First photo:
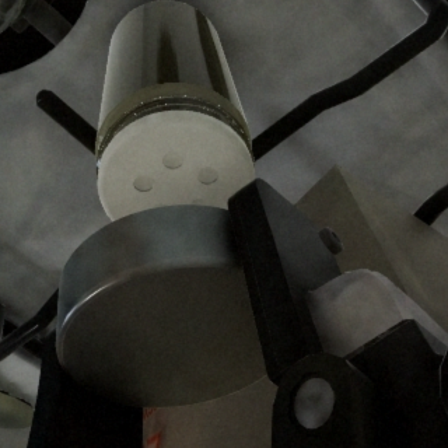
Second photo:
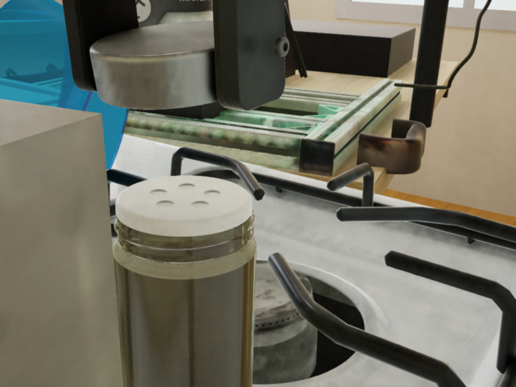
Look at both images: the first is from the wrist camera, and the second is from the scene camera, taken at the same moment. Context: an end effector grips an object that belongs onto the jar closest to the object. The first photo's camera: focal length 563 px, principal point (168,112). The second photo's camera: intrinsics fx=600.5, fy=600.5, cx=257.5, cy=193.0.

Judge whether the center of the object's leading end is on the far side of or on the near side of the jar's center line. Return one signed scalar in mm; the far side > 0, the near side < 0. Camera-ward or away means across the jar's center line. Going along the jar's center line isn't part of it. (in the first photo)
0
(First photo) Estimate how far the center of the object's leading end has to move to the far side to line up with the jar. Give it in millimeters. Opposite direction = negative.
0
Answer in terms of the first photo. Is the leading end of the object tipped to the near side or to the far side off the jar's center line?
Near side
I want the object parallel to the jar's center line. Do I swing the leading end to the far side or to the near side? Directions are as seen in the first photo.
Far side
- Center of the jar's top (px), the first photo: (176,188)
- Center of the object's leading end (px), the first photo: (173,284)
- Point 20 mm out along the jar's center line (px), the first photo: (181,242)
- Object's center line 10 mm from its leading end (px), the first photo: (179,329)
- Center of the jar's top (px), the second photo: (184,195)
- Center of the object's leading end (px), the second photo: (180,84)
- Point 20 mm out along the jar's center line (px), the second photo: (183,128)
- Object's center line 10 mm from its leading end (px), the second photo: (175,48)
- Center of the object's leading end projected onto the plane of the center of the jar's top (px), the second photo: (181,192)
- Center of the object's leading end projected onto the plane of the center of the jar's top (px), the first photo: (167,190)
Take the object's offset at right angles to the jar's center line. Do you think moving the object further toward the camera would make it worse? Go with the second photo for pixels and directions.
No
